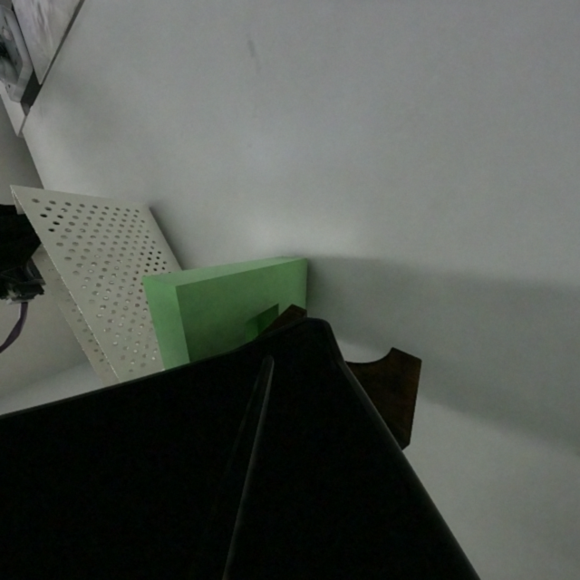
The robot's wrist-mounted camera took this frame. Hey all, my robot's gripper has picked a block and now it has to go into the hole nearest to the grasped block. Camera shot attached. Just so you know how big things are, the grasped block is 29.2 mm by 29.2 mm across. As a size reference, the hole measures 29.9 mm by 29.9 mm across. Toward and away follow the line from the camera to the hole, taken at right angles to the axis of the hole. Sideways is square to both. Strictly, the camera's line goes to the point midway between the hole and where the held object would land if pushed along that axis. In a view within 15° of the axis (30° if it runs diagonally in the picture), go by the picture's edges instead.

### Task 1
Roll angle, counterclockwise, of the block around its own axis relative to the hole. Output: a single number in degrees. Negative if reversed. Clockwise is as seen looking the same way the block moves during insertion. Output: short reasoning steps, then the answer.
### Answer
Across its leading end, its midline runs from (258, 358) to (293, 321)
Matched to the hole, that would run from (257, 352) to (293, 327)
So it's rolled about 18° counterclockwise
=> 18

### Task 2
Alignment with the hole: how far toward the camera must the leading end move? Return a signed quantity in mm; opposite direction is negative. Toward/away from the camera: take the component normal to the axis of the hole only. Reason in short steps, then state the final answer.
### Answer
Leading end at (277, 338), hole at (264, 334)
Gap along the axis ≈ 11.2 mm
Pushed straight in, it lands at (261, 332)
Its miss has a component of 3.5 px toward the camera
Scale that way ≈ 0.94 px/mm
Offset = 3.5 / 0.94 = 3.7 mm
=> -3.7

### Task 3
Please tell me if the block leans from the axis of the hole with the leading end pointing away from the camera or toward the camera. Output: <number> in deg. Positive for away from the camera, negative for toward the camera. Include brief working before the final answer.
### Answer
If it were straight, the block would be seen about 62° from end-on
It's seen about 62° from end-on
Its rear end leans 62 - 62 = 0°
=> 0

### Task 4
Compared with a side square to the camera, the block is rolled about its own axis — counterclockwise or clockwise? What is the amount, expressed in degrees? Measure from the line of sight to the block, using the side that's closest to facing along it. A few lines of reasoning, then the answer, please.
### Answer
Across its leading end, its midline runs from (258, 358) to (293, 321)
Square to the camera, that would run from (263, 363) to (291, 315)
So it's rolled about 28° clockwise
=> 28° clockwise
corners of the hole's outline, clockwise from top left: (244, 321), (278, 302), (278, 343), (248, 371)
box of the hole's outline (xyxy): [244, 302, 278, 371]
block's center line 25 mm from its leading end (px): (318, 362)
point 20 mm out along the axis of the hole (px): (294, 345)
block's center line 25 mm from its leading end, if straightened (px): (321, 354)
